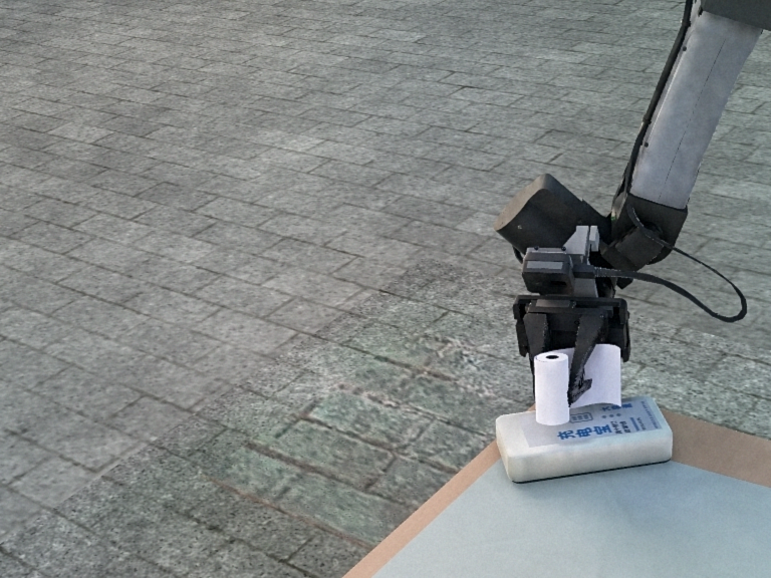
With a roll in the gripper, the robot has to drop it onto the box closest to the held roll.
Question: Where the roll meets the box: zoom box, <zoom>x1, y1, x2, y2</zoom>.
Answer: <zoom>420, 260, 710, 550</zoom>
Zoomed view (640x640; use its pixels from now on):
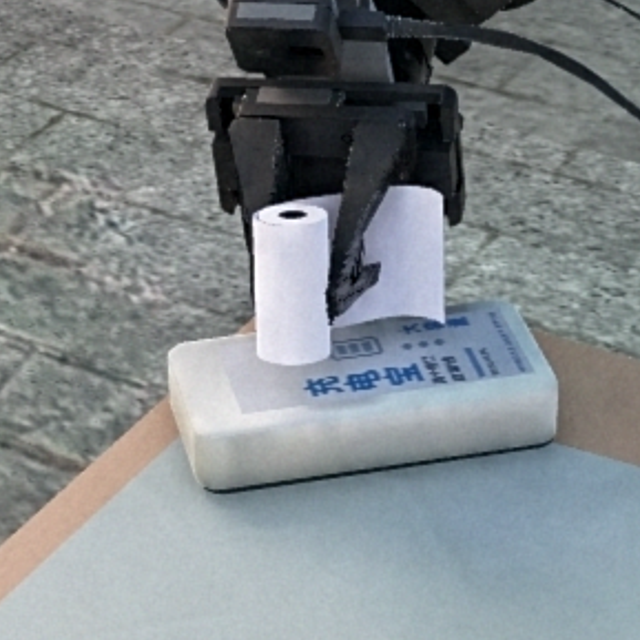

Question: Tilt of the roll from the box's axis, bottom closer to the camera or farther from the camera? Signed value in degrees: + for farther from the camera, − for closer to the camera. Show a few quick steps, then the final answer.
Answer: If it were straight, the roll would be seen about 55° from end-on
It's seen about 70° from end-on
Its tail end leans 70 - 55 = 15° farther from the camera, so its bottom points closer to the camera
Answer: -15

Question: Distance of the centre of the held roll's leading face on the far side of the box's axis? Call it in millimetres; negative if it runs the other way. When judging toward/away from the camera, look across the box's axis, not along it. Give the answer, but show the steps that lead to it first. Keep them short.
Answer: Bottom at [345, 337], box at [358, 362]
Gap along the axis ≈ 13.7 mm
Pushed straight on, it lands at [345, 366]
Its miss has a component of 3.2 px closer to the camera
Scale that way ≈ 1.46 px/mm
Offset = 3.2 / 1.46 = 2.2 mm
Answer: -2.2
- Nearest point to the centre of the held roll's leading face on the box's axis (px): [358, 334]
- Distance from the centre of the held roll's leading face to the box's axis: 5.7 mm
